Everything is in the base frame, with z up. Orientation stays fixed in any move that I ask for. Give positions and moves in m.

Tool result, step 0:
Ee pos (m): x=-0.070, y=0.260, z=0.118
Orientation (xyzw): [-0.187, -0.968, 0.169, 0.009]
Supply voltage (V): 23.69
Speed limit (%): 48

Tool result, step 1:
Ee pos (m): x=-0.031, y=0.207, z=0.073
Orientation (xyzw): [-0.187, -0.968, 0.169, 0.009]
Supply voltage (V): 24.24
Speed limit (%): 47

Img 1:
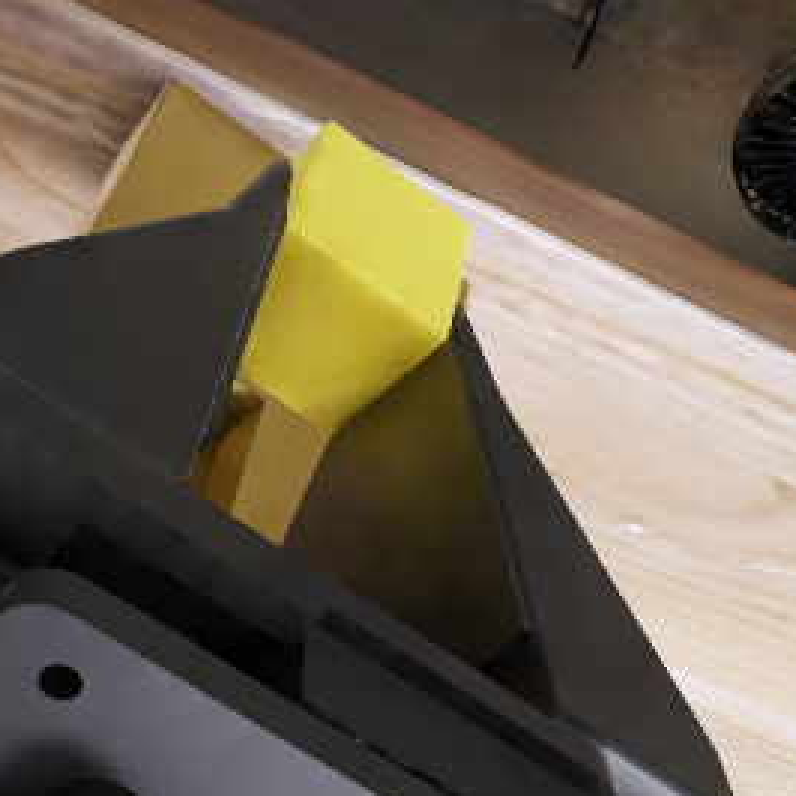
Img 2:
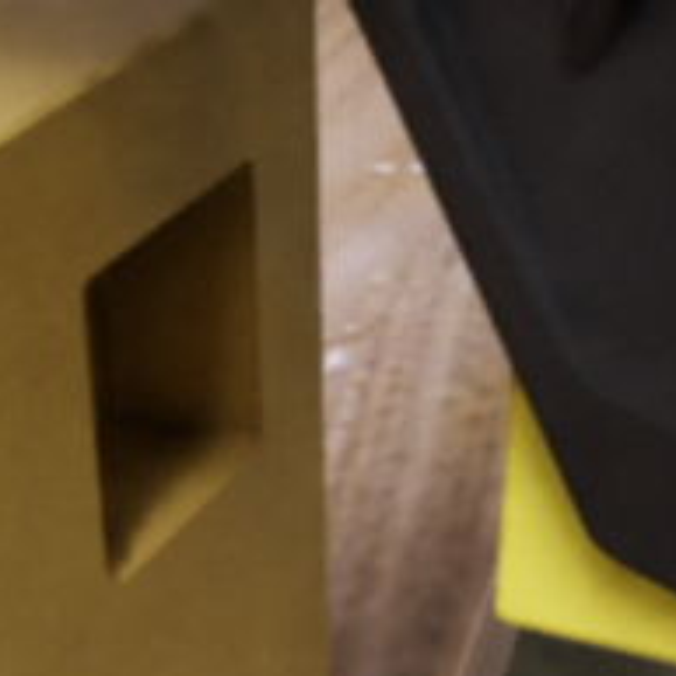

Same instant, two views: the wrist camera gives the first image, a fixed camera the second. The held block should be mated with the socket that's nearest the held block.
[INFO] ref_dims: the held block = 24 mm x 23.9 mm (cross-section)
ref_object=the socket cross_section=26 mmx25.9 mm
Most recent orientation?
[-0.187, -0.968, 0.169, 0.009]

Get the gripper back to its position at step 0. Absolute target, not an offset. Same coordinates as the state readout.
x=-0.070, y=0.260, z=0.118
